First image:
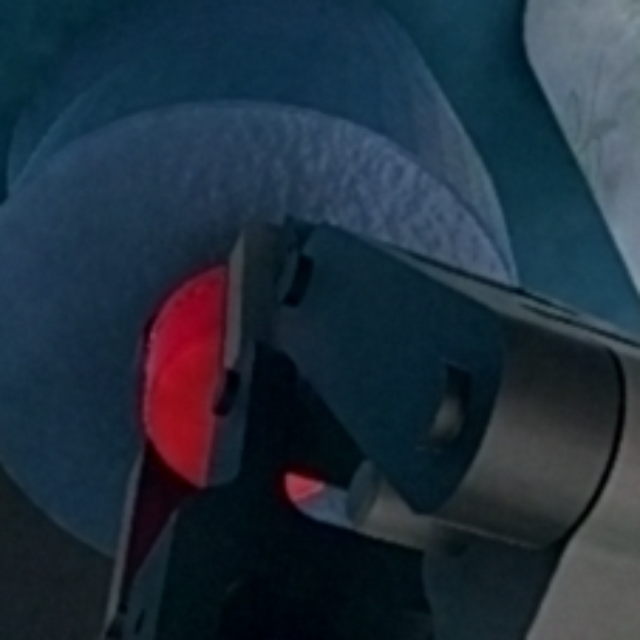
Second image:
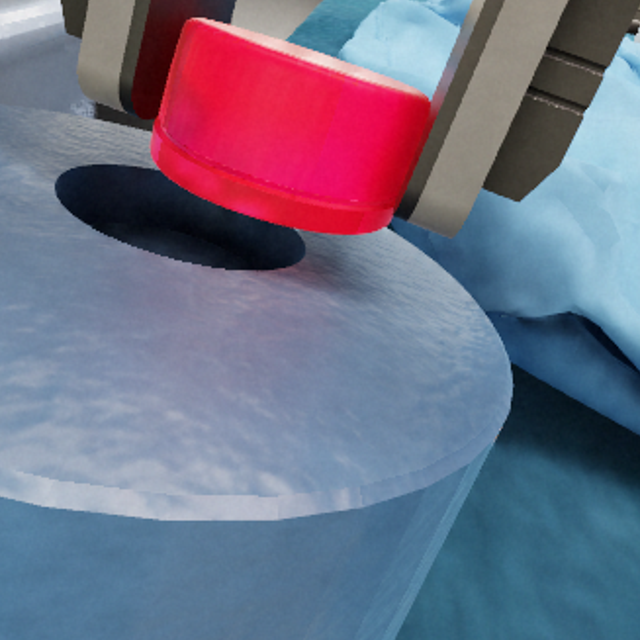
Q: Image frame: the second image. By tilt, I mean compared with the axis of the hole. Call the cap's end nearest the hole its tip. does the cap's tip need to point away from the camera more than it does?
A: no
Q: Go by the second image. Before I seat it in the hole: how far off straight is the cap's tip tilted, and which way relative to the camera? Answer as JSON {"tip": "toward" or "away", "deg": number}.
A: {"tip": "away", "deg": 5}
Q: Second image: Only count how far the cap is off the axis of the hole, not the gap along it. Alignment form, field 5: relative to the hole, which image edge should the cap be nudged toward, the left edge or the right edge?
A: Left edge
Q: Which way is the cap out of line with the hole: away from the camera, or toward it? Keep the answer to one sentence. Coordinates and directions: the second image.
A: It is out of line toward the camera.
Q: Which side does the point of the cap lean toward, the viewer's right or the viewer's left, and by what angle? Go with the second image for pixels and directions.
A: The viewer's right, 2°
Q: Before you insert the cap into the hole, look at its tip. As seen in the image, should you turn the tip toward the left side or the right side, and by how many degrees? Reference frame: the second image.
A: The left side, 2 degrees
